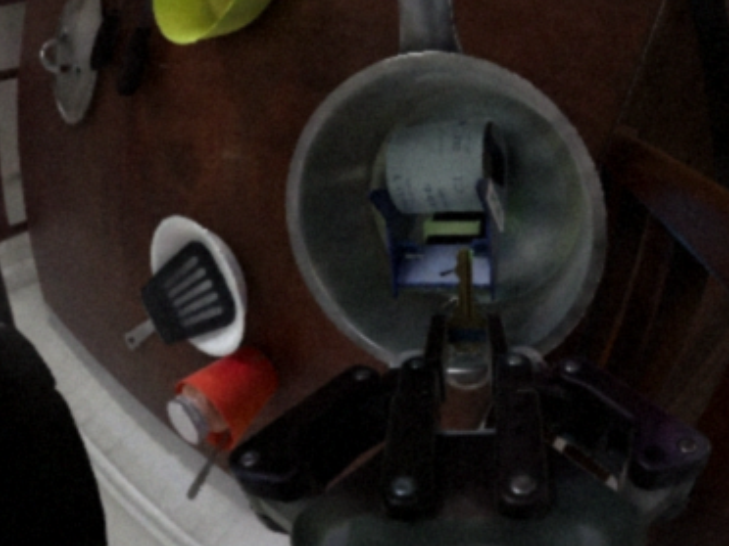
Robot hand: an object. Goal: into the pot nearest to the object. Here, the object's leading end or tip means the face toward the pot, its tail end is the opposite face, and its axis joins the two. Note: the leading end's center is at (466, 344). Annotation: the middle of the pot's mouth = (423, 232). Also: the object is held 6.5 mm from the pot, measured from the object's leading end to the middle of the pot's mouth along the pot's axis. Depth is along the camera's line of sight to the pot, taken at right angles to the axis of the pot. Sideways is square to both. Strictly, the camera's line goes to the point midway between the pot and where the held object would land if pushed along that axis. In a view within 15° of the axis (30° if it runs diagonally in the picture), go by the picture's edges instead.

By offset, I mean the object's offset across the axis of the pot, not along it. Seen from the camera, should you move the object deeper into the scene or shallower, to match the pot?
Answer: Shallower
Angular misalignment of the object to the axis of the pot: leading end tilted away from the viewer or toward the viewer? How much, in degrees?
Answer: away, 12 degrees
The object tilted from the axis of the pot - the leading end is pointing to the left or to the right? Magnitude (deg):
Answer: left, 13 degrees
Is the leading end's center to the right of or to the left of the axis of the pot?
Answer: right
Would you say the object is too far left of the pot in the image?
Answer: No
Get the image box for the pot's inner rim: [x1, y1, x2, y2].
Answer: [290, 59, 597, 376]
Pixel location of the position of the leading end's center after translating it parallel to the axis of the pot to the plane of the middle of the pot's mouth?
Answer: (470, 337)
